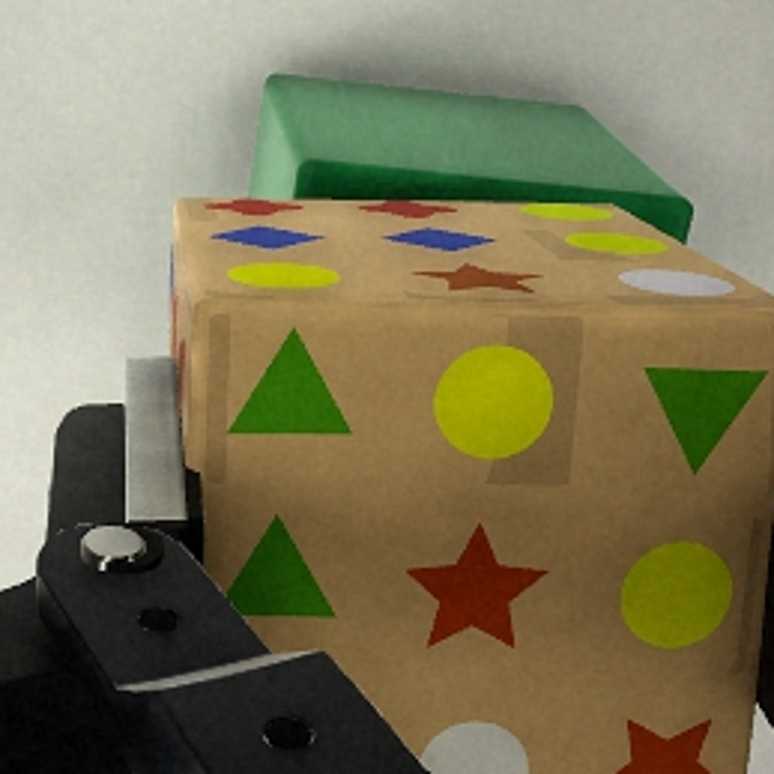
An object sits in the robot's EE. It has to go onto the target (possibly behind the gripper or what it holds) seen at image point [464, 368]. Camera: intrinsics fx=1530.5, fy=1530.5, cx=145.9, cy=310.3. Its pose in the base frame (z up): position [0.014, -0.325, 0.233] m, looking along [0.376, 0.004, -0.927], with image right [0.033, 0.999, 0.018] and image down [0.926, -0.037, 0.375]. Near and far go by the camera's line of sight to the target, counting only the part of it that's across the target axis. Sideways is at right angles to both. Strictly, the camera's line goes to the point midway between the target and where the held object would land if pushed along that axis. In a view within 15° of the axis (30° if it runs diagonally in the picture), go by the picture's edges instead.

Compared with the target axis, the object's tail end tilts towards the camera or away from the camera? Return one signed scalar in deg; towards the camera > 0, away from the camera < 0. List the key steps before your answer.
Leading end at (381, 411)
50 mm back along its center line: (470, 575)
If it were straight, that would be at (466, 642)
The difference has a component of 58.0 px towards the camera
At about 9.03 px/mm, that's 58.0 / 9.03 = 6.4 mm
Its tail end leans asin(6.4 / 50) = 7° that way, so its leading end points away from the camera
Final answer: +7
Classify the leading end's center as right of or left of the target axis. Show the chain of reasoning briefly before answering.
Leading end at (381, 411), target at (464, 368)
Gap along the axis ≈ 6.8 mm
Pushed straight on, it lands at (372, 388)
Its miss has a component of 91.4 px left
Scale that way ≈ 7.87 px/mm
Offset = 91.4 / 7.87 = 11.6 mm
Final answer: Left
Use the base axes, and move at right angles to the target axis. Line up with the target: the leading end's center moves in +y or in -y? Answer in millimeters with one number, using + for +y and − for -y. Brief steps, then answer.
Move right ≈ 11.6 mm, along [-0.39, 0.92, 0.00]
Move away from the camera ≈ 2.5 mm, along [0.92, 0.39, 0.00]
y: 11.6 × 0.92 + 2.5 × 0.39 = 11.6 mm
Final answer: +11.6
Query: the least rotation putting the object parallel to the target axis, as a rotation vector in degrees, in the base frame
[0, 8, 0]
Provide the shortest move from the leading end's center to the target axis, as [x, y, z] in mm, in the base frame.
[-2.3, 11.7, 0.0]
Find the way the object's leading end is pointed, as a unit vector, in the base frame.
[0.14, 0.00, -0.99]
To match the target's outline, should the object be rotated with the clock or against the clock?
with
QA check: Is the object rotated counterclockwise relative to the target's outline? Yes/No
Yes
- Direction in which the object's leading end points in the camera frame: [-0.02, -0.24, 0.97]
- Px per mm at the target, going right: 7.9
